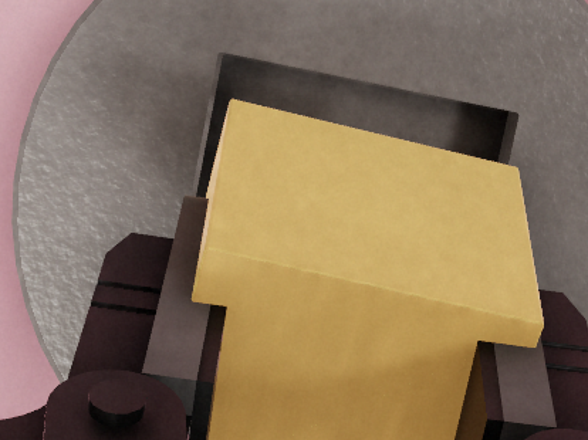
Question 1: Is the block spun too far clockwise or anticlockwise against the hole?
clockwise
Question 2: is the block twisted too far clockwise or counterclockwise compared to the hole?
clockwise
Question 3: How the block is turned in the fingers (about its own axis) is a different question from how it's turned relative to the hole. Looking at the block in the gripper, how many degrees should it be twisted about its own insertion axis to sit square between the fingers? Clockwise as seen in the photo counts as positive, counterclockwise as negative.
-5.8°
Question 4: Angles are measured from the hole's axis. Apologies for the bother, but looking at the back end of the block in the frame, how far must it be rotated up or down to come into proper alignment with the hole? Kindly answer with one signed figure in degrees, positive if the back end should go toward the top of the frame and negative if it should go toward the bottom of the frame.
+21.3°
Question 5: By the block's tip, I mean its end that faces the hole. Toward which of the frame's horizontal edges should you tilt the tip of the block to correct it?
Toward the bottom edge
